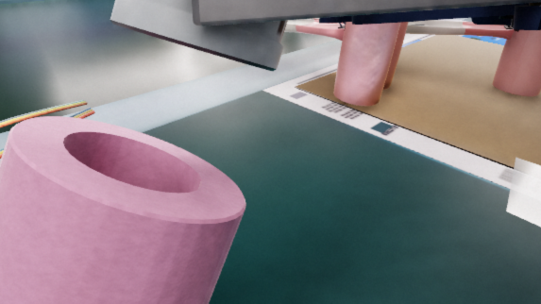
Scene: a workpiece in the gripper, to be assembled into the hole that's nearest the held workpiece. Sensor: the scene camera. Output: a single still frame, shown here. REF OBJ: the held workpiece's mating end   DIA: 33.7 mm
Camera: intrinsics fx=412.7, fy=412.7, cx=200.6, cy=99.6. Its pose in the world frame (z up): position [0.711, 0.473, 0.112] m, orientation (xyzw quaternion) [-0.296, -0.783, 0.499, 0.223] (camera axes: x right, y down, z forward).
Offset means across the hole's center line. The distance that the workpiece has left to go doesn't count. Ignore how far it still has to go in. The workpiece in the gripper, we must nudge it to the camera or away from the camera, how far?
Away from the camera, 14.8 mm.
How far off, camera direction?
14.8 mm too close to the camera.
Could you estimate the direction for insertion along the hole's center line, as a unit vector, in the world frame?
[0.40, 0.00, -0.92]
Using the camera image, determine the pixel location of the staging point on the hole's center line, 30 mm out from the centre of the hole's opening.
[176, 41]
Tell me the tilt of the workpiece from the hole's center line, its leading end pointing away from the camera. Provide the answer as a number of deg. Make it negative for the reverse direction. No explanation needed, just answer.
+1
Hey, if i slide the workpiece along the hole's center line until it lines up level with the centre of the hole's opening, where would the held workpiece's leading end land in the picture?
[144, 184]
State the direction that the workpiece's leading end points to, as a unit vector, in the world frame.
[0.35, 0.03, -0.94]
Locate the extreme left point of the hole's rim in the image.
[66, 136]
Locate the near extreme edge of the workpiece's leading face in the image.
[195, 49]
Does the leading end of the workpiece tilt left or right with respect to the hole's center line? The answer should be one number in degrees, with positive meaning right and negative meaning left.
+3
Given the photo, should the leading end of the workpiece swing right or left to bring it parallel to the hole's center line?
Left
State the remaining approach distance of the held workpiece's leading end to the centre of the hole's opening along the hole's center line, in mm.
30.1 mm
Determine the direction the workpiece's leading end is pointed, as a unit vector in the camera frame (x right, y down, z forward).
[-0.28, 0.95, 0.13]
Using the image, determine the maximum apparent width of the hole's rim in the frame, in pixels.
145 px
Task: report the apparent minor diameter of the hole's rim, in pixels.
44 px
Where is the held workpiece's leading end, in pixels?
[193, 47]
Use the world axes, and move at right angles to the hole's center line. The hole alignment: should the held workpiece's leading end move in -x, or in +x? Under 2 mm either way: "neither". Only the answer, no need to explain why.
-x
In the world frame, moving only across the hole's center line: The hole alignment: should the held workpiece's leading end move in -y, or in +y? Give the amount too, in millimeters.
-y, 13.3 mm
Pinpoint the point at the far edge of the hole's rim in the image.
[142, 142]
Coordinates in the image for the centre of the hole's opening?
[135, 159]
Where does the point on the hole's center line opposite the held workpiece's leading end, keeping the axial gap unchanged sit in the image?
[176, 41]
